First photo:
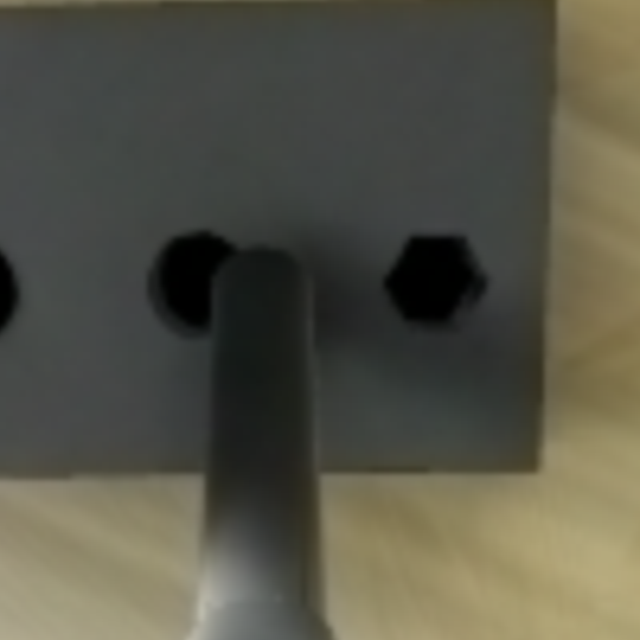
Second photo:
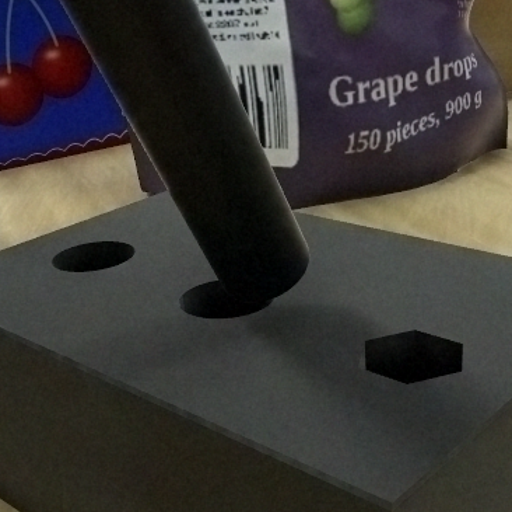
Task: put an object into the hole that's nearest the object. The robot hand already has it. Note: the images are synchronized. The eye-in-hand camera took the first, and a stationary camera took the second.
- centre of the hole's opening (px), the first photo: (199, 286)
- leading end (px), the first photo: (261, 289)
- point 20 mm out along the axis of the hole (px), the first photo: (189, 293)
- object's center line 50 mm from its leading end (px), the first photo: (262, 488)
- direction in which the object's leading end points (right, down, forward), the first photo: [0.00, -0.68, 0.74]
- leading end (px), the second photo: (266, 269)
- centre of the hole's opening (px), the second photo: (227, 297)
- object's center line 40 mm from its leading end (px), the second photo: (160, 62)
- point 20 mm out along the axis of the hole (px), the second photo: (215, 184)
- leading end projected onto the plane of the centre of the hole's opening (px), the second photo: (269, 311)
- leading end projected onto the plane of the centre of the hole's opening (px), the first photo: (263, 286)
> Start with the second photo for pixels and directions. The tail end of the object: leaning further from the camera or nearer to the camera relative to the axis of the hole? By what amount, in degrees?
nearer, 20°
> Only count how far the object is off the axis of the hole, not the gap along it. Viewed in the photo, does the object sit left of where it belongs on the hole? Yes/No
No
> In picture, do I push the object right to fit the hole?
No
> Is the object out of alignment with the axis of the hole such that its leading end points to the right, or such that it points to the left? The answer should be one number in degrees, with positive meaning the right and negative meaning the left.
18
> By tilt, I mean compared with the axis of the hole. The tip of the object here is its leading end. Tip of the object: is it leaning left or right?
Right.
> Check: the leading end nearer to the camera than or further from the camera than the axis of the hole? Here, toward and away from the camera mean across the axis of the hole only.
nearer
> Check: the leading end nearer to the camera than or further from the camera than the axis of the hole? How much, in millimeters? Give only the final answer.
nearer, 7 mm
